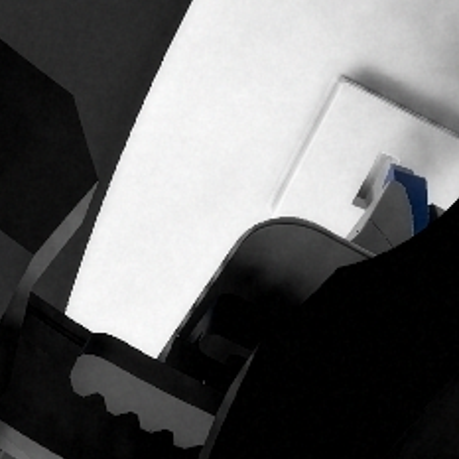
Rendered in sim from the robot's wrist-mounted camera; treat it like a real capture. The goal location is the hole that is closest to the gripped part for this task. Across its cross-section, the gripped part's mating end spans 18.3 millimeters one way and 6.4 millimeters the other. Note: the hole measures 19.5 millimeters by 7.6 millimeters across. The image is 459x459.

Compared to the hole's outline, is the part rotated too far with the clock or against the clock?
against
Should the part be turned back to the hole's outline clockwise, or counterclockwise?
clockwise
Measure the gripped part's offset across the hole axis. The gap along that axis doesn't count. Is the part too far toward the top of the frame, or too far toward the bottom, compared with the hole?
Too far toward the top
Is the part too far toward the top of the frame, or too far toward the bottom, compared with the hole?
Too far toward the top
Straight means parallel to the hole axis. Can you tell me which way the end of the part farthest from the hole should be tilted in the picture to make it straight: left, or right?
Right
